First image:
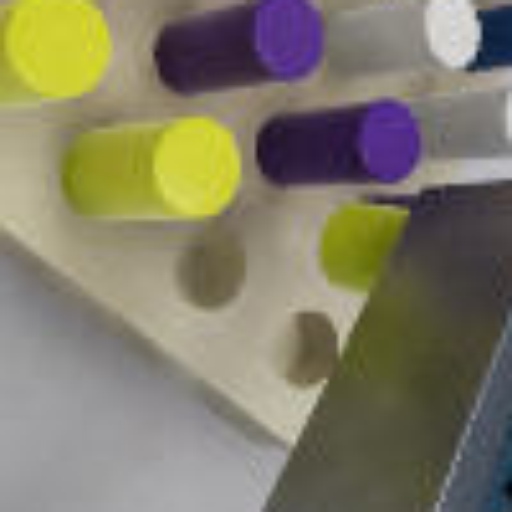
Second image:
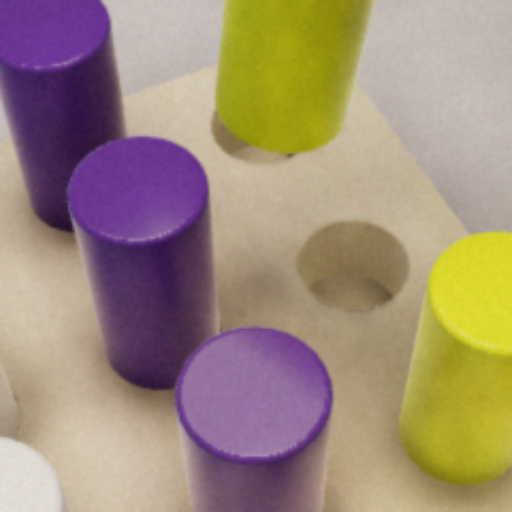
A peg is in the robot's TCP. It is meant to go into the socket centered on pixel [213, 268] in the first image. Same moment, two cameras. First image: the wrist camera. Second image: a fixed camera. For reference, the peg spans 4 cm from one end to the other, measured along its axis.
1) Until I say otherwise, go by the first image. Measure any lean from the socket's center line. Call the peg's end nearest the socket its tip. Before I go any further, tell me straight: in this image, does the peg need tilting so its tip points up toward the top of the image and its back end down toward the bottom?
No

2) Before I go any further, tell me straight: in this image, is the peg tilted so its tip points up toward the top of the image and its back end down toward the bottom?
Yes

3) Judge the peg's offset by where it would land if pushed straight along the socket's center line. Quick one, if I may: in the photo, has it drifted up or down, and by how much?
Up, 4.4 mm

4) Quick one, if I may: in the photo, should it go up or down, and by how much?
Down, 4.4 mm

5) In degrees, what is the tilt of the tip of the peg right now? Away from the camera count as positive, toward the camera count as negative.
+3.9°

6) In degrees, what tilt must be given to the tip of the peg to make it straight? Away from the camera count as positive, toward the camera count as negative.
-3.9°

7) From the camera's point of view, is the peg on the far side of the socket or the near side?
The far side
